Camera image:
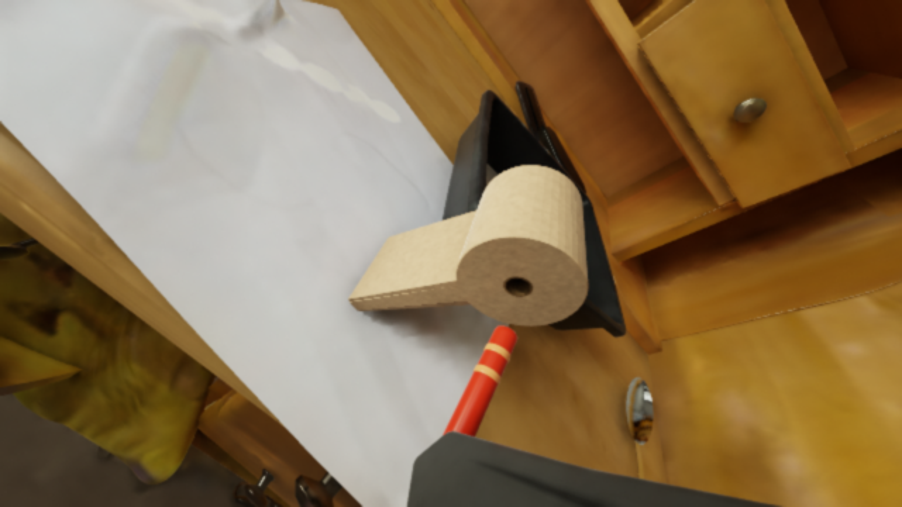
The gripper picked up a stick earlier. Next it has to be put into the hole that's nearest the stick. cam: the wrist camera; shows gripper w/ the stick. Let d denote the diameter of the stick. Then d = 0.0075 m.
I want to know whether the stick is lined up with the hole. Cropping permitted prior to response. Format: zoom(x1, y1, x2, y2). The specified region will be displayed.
zoom(350, 190, 630, 470)
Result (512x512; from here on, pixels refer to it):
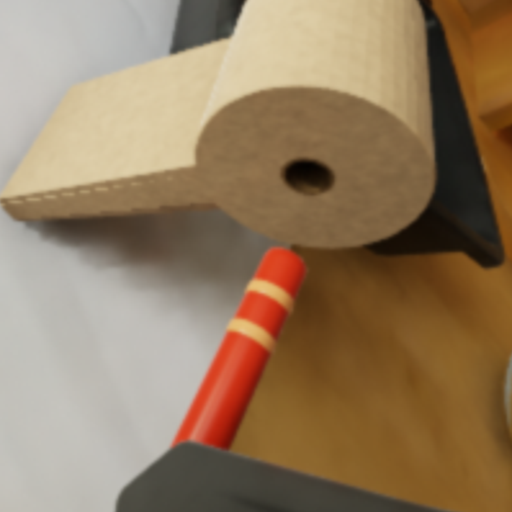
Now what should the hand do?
Tilt the stick's rear end 14° right and 8° towards the camera, pivoting on its leading end. Shift the stick 1 mm right and 5 mm away from the camera. Then slide it straight in.
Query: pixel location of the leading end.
(288, 257)
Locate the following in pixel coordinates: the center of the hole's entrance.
(307, 177)
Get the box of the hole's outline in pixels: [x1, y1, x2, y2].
[284, 160, 330, 192]
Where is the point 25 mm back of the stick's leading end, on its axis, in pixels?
(219, 405)
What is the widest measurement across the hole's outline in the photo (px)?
47 px
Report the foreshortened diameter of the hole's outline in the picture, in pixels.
31 px
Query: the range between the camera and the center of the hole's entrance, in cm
11.5 cm
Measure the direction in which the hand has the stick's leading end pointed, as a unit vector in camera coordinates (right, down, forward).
[0.48, -0.69, 0.54]
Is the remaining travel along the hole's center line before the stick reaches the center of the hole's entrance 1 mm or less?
no
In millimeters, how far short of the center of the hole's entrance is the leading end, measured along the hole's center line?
23 mm
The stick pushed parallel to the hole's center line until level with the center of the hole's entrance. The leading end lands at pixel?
(304, 157)
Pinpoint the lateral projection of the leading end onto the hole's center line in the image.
(292, 276)
